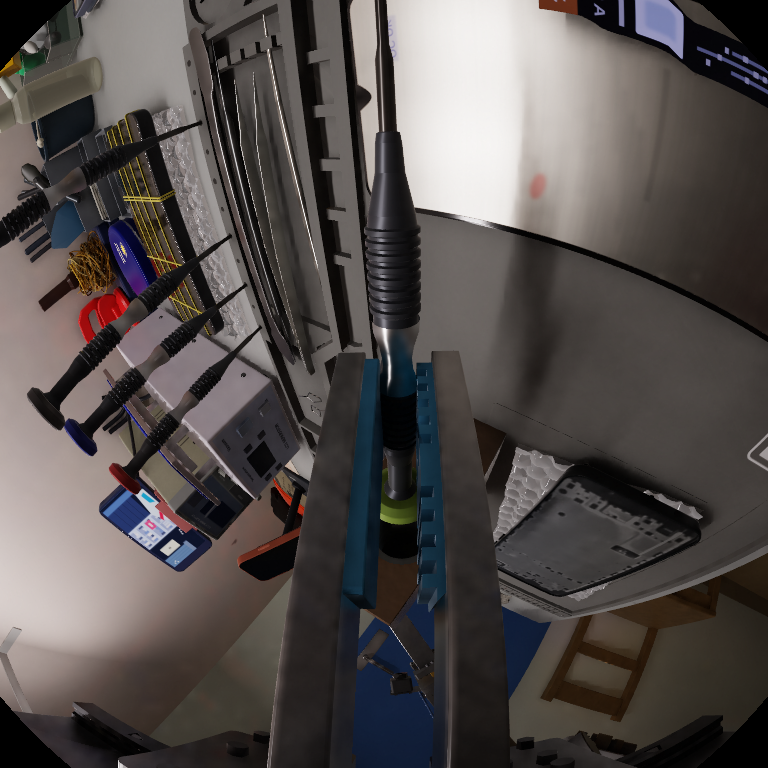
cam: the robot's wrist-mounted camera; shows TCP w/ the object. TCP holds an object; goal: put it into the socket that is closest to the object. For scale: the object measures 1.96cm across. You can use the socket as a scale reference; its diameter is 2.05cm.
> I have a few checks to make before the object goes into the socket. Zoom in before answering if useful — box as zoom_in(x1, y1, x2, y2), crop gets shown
zoom_in(210, 270, 570, 630)
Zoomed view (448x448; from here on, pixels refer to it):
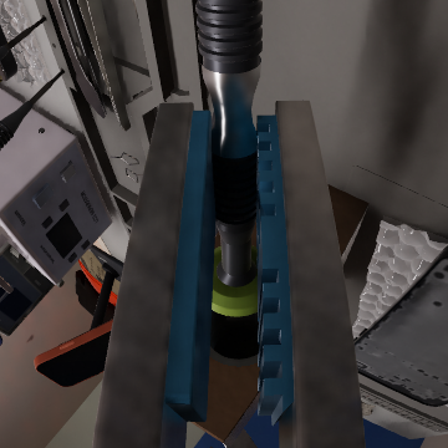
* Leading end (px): (237, 284)
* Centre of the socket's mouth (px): (238, 325)
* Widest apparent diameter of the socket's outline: 72 px
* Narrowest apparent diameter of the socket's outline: 66 px
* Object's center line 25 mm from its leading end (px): (235, 214)
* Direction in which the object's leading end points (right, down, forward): [0.05, 0.80, 0.60]
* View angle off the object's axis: 34°
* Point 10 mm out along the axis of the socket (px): (238, 314)
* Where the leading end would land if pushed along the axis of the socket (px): (238, 313)

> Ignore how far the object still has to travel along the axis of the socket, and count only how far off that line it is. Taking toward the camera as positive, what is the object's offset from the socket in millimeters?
-3.6 mm

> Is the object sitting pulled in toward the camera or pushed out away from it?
Pushed out away from the camera, 3.6 mm.

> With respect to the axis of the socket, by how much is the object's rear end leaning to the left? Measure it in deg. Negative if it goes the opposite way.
-1

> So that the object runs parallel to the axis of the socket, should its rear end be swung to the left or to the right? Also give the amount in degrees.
1° left

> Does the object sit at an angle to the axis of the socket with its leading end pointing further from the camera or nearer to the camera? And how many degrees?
11° nearer
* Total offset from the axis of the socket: 3.6 mm
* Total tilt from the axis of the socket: 11°
